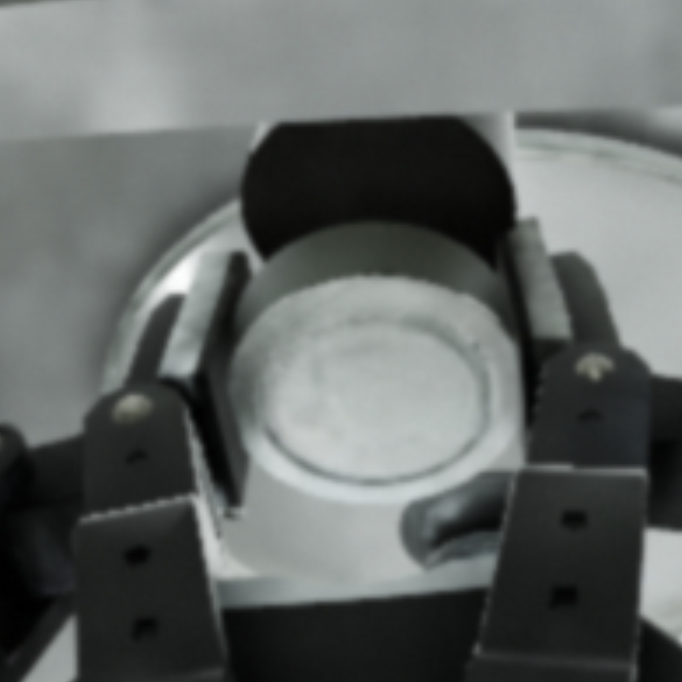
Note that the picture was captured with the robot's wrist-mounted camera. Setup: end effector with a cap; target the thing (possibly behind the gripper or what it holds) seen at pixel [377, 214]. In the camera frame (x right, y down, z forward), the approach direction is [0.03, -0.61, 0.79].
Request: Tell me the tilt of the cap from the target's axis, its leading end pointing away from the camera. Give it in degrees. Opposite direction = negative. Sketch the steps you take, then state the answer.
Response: Leading end at (374, 342)
10 mm back along its center line: (375, 388)
If it were straight, that would be at (368, 393)
The difference has a component of 5.0 px closer to the camera
At about 5.04 px/mm, that's 5.0 / 5.04 = 1.0 mm
Its tail end leans asin(1.0 / 10) = 6° that way, so its leading end points farther from the camera
Answer: 6

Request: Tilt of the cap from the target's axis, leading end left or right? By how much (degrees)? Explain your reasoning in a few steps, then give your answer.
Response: Leading end at (374, 342)
10 mm back along its center line: (375, 388)
If it were straight, that would be at (368, 393)
The difference has a component of 7.2 px right
At about 7.44 px/mm, that's 7.2 / 7.44 = 1.0 mm
Its tail end leans asin(1.0 / 10) = 6° that way, so its leading end points left
Answer: 6° left

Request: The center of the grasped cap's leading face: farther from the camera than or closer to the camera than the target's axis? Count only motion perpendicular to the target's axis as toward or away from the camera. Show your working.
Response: Leading end at (374, 342), target at (377, 214)
Gap along the axis ≈ 12.7 mm
Pushed straight on, it lands at (381, 283)
Its miss has a component of 67.9 px farther from the camera
Scale that way ≈ 5.26 px/mm
Offset = 67.9 / 5.26 = 12.9 mm
Answer: farther

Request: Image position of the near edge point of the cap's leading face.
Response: (389, 222)

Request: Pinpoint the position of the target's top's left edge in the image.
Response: (238, 195)

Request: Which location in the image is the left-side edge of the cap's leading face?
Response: (232, 331)

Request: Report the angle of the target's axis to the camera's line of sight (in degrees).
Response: 37

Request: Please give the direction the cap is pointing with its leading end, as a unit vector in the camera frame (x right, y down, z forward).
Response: [-0.08, -0.54, 0.84]

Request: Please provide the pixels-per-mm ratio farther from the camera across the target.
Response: 5.6
